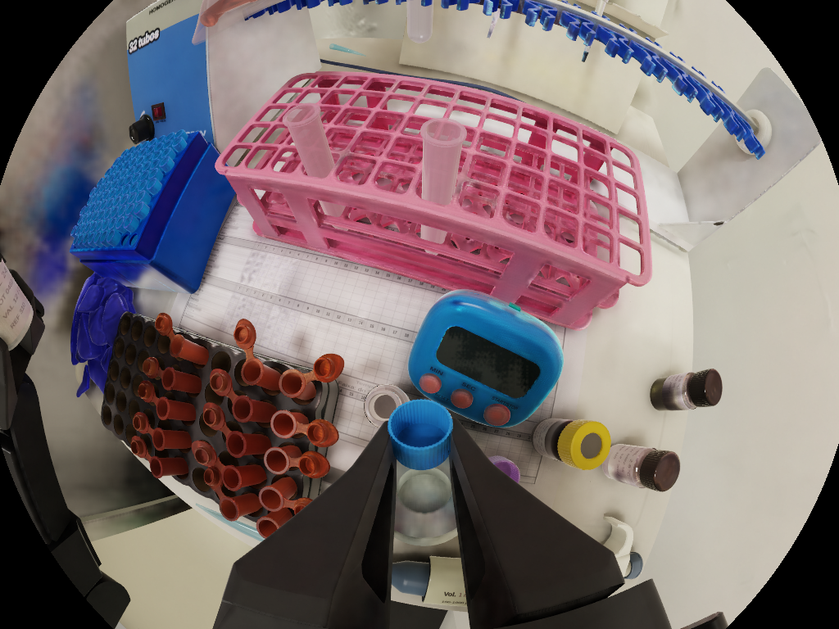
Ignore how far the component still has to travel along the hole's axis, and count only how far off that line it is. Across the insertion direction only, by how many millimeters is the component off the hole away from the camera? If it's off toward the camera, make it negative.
+1.7 mm
